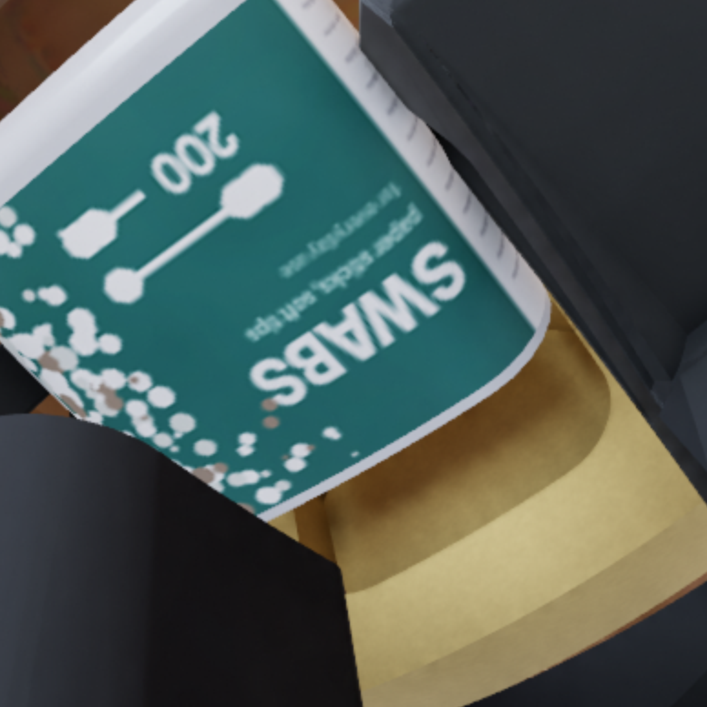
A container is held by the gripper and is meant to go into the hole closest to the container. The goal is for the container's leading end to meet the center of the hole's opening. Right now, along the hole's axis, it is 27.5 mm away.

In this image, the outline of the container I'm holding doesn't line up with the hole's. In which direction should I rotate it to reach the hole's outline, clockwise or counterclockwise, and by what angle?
Counterclockwise, 2°.
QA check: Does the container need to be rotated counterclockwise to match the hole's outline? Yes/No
Yes
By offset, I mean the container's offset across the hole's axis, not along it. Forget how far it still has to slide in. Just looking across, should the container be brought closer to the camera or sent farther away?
farther away
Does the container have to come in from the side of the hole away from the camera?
No
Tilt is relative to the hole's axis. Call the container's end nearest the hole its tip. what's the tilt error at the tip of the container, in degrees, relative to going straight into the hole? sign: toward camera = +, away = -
+11°
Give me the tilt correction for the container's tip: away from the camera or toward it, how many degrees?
Away from the camera, 11°
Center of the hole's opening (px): (434, 444)
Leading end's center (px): (358, 381)
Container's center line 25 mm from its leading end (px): (254, 269)
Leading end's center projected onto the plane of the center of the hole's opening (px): (446, 452)
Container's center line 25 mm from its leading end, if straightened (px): (252, 291)
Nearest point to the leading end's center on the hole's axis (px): (346, 373)
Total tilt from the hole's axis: 12 degrees
